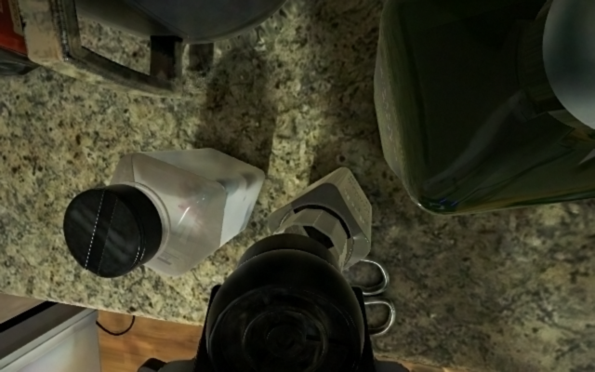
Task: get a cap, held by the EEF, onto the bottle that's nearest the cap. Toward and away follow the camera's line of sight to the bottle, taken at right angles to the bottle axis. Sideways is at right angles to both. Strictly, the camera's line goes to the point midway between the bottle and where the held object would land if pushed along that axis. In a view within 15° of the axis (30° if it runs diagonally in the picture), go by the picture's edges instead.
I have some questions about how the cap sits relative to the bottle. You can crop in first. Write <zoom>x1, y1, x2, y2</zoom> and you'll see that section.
<zoom>180, 162, 390, 372</zoom>
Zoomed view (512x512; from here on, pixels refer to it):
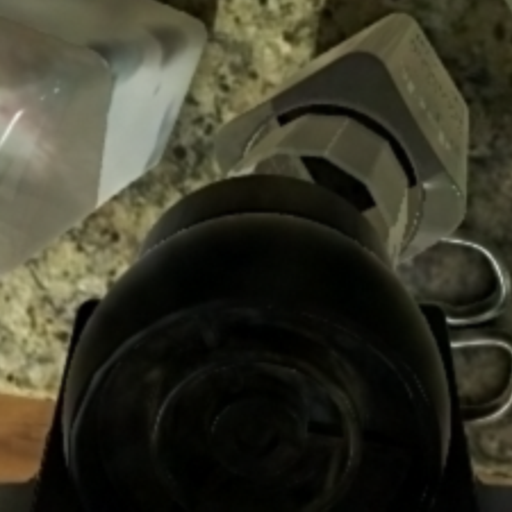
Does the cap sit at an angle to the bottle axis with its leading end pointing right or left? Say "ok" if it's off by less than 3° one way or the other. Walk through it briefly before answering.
Leading end at (263, 297)
30 mm back along its center line: (257, 413)
If it were straight, that would be at (207, 394)
The difference has a component of 53.4 px right
At about 7.32 px/mm, that's 53.4 / 7.32 = 7.3 mm
Its tail end leans asin(7.3 / 30) = 14° that way, so its leading end points left
Answer: Left
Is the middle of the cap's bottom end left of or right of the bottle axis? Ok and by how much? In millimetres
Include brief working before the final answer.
Leading end at (263, 297), bottle at (298, 241)
Gap along the axis ≈ 26.6 mm
Pushed straight on, it lands at (296, 241)
Its miss has a component of 1.5 px left
Scale that way ≈ 4.8 px/mm
Offset = 1.5 / 4.8 = 0.3 mm
Answer: Left, 0.3 mm
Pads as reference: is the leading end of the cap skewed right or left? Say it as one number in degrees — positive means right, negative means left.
+1
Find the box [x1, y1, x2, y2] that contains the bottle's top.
[206, 147, 395, 332]
